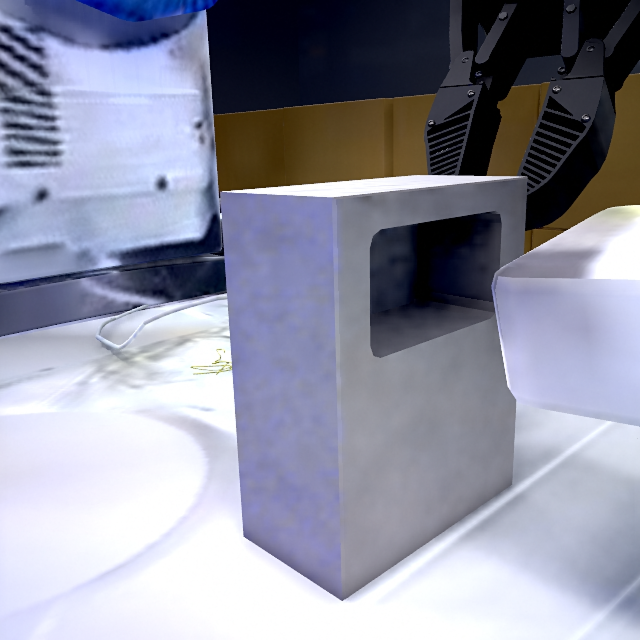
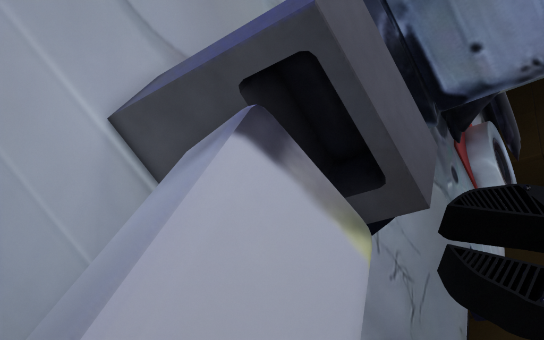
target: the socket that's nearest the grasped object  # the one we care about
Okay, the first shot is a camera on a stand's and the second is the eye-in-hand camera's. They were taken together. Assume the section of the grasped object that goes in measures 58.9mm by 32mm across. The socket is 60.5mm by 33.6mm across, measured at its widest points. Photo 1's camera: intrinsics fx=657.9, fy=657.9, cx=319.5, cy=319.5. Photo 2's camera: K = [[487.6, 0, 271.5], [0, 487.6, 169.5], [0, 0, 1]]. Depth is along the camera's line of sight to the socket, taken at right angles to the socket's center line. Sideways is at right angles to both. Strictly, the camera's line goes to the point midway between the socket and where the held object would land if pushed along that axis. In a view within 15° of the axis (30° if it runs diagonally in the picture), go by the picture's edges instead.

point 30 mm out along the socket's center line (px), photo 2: (288, 181)
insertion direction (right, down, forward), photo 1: [-0.69, -0.17, 0.70]
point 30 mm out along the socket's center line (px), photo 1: (540, 293)
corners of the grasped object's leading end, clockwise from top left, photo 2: (198, 151), (263, 100), (371, 226), (301, 261)
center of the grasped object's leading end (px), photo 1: (553, 297)
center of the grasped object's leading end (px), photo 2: (284, 188)
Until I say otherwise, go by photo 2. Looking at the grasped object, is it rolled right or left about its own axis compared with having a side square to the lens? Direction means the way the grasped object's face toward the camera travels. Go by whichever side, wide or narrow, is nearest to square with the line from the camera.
right
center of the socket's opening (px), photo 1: (441, 279)
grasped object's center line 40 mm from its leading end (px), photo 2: (248, 272)
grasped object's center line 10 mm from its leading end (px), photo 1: (592, 298)
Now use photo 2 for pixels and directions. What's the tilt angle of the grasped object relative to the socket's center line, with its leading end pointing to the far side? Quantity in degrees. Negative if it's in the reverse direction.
7
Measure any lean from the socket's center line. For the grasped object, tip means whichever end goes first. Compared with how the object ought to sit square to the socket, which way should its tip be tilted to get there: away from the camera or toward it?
Toward it
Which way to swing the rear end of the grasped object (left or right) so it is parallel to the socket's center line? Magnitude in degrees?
left, 3 deg
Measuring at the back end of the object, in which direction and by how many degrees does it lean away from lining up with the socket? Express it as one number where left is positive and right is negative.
-3°
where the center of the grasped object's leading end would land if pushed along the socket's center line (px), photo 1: (441, 280)
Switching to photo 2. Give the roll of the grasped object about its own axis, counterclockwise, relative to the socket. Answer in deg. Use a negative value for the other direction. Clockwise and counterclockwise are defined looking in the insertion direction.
10
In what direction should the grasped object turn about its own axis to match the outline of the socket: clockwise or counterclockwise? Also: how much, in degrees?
clockwise, 10 deg
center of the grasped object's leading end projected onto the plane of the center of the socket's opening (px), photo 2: (311, 135)
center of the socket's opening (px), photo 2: (312, 134)
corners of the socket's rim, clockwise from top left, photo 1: (369, 231), (502, 209), (497, 316), (370, 361)
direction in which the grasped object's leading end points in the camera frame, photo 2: [0.25, -0.50, 0.83]
